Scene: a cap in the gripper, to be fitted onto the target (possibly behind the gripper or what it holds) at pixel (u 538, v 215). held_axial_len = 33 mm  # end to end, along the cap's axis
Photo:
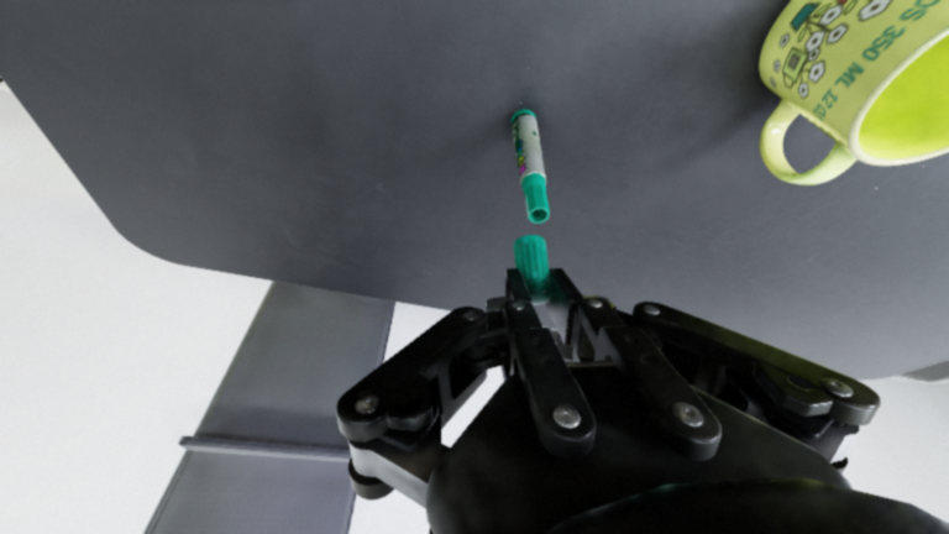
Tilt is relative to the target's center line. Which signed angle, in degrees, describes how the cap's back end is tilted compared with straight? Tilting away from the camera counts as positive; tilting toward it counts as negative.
+9°
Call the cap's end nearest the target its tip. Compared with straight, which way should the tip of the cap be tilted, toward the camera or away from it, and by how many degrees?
Away from the camera, 9°
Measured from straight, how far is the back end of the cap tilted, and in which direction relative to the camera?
9°, away from the camera
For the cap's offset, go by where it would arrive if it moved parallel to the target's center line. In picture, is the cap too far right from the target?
No
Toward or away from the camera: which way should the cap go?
Away from the camera
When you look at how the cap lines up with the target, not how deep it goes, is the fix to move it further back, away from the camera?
Yes
